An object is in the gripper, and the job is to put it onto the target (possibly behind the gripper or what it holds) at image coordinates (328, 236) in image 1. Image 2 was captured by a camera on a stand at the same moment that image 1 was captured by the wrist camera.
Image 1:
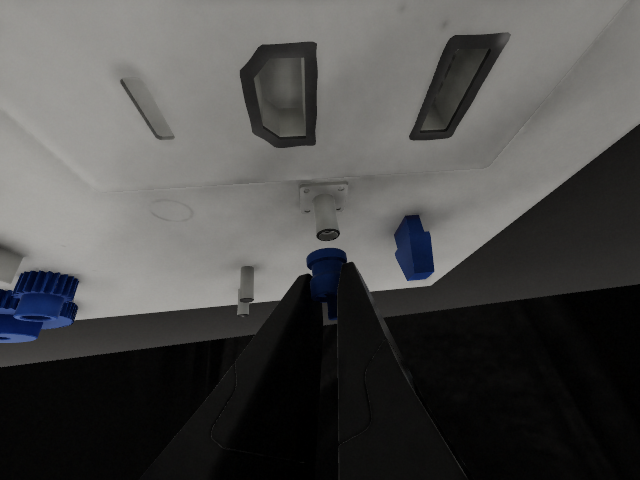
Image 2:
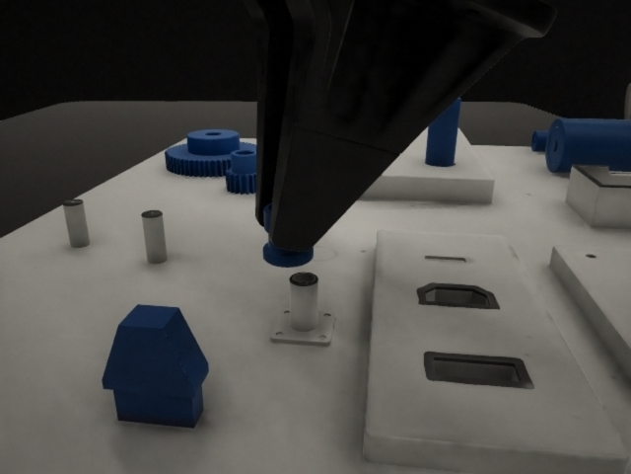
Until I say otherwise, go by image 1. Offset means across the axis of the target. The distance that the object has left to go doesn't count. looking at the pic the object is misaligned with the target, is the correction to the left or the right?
to the right
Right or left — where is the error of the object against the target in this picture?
Left
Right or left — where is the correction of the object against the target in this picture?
Right
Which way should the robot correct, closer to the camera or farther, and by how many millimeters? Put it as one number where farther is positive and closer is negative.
-4.5 mm
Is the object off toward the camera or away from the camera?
away from the camera
